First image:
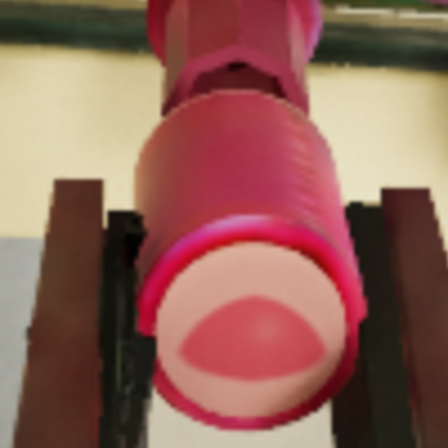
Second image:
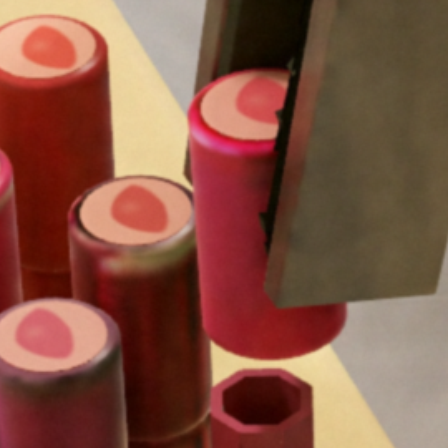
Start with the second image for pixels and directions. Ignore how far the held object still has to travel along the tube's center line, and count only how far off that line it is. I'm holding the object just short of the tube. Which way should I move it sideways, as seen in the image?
Left.
